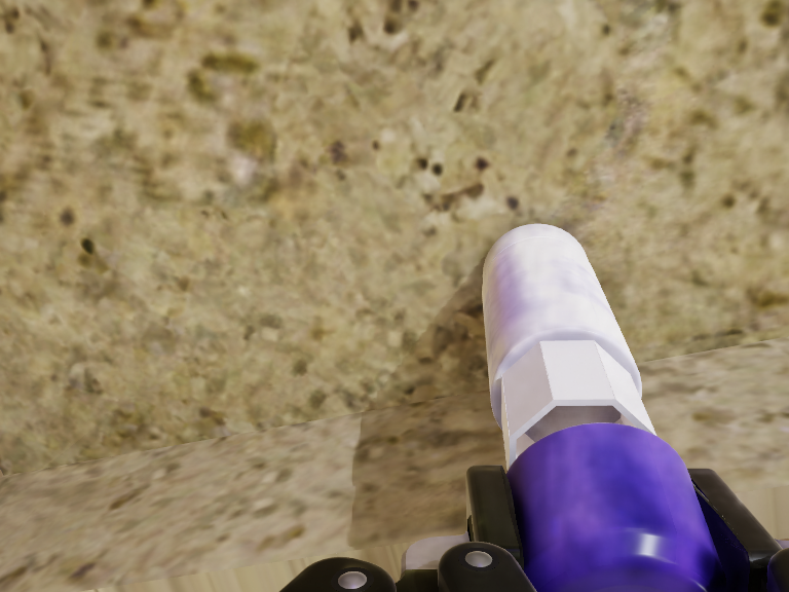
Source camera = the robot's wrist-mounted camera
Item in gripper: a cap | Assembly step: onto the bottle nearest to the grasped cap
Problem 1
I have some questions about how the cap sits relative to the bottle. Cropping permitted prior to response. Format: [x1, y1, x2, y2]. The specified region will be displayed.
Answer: [480, 302, 770, 592]
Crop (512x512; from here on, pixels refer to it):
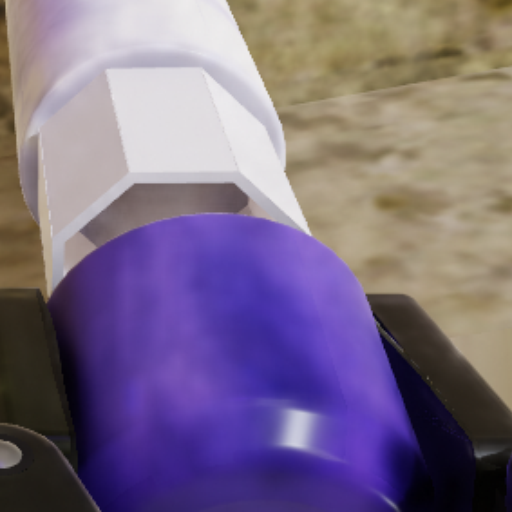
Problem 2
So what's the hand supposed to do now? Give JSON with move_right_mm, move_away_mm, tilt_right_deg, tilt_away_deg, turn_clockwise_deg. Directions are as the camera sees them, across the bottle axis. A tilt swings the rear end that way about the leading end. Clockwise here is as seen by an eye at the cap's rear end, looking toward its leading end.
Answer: {"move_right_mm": -0.5, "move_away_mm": -1.8, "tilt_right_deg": 1, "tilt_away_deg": -10, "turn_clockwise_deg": 0}
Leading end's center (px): (198, 330)
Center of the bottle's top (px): (181, 282)
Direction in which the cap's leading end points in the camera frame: [0.03, -0.53, 0.85]
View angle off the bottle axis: 34 degrees
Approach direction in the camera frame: [0.07, -0.37, 0.92]
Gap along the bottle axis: 7.1 mm
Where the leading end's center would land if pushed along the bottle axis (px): (188, 293)
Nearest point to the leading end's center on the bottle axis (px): (190, 318)
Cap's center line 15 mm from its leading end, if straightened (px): (221, 418)
